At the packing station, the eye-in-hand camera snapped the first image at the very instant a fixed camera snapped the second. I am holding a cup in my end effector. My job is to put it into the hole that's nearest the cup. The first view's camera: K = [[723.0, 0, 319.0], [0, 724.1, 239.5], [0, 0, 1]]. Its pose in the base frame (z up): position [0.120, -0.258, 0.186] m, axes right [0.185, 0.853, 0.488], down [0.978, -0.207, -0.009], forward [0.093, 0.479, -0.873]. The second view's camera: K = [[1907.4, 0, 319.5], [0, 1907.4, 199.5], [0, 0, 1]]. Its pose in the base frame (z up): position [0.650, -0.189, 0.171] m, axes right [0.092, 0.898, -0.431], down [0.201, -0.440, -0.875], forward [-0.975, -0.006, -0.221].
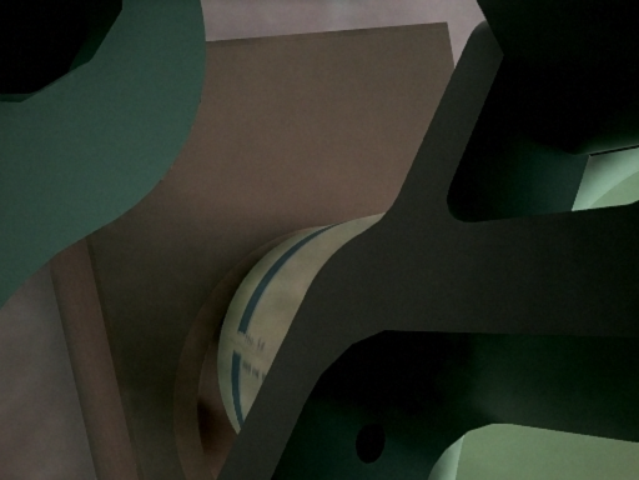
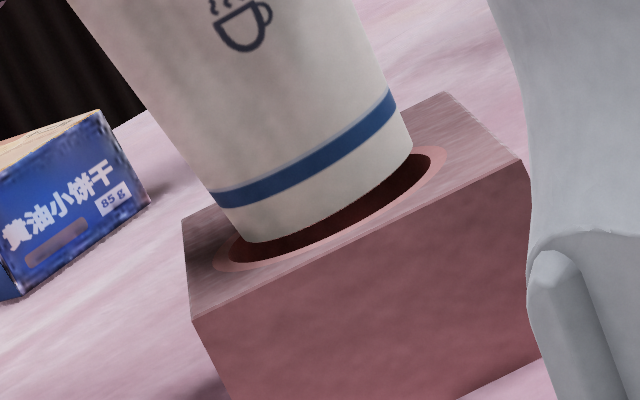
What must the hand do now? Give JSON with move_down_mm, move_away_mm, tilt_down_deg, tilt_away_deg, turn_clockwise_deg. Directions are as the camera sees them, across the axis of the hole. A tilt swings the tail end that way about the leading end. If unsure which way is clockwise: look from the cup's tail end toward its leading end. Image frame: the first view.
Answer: {"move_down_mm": 7.7, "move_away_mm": 2.7, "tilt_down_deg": -3, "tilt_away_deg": 3, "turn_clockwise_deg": 0}
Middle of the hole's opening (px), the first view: [333, 391]
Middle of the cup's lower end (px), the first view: [339, 353]
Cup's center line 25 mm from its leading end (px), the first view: [407, 376]
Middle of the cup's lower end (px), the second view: [327, 189]
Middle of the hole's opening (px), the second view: [328, 207]
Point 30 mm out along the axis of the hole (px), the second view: [278, 105]
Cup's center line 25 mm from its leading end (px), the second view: [281, 109]
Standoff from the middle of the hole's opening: 2.4 mm
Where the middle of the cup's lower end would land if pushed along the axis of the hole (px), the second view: [331, 198]
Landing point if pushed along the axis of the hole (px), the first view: [333, 351]
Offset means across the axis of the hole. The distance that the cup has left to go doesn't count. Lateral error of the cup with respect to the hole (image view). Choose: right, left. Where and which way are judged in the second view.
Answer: Right
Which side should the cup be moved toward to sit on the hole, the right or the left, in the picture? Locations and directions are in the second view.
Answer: left
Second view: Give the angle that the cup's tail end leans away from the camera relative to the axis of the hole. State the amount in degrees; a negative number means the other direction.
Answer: -1
